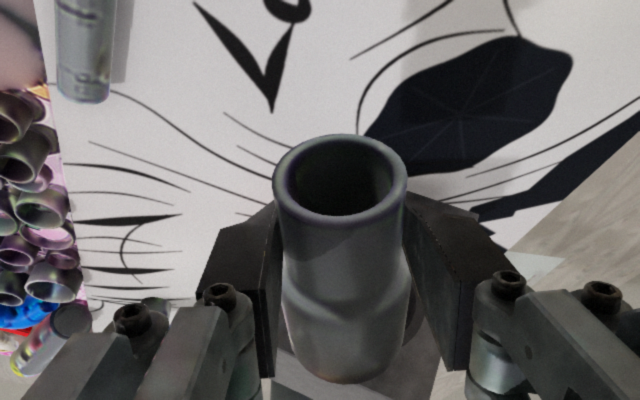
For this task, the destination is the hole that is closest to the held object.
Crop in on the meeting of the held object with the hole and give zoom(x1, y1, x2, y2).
zoom(210, 70, 540, 400)
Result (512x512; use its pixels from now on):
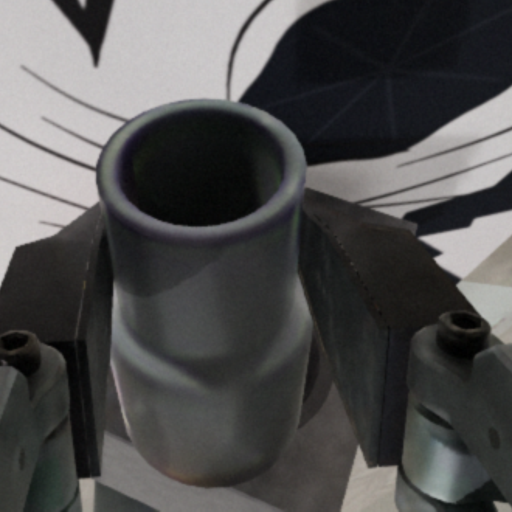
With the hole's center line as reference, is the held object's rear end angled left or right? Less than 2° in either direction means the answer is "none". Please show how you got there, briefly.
Leading end at [210, 399]
50 mm back along its center line: [204, 272]
If it were straight, that would be at [229, 286]
The difference has a component of 27.3 px left
At about 5.27 px/mm, that's 27.3 / 5.27 = 5.2 mm
Its rear end leans asin(5.2 / 50) = 6° that way, so its leading end points right
So: left
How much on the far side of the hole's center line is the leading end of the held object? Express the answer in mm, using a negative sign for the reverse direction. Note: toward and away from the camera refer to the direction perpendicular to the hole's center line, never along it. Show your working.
Leading end at [210, 399], hole at [241, 351]
Gap along the axis ≈ 28.7 mm
Pushed straight in, it lands at [203, 443]
Its miss has a component of 98.4 px towards the camera
Scale that way ≈ 3.25 px/mm
Offset = 98.4 / 3.25 = 30.3 mm
So: -30.3
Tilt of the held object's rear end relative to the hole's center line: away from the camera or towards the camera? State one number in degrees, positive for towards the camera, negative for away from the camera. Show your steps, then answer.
If it were straight, the held object would be seen about 25° from end-on
It's seen about 28° from end-on
Its rear end leans 28 - 25 = 3° away from the camera, so its leading end points towards the camera
So: -3
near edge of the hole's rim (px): [228, 424]
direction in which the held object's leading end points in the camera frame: [0.07, 0.69, 0.72]
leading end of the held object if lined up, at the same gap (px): [252, 300]
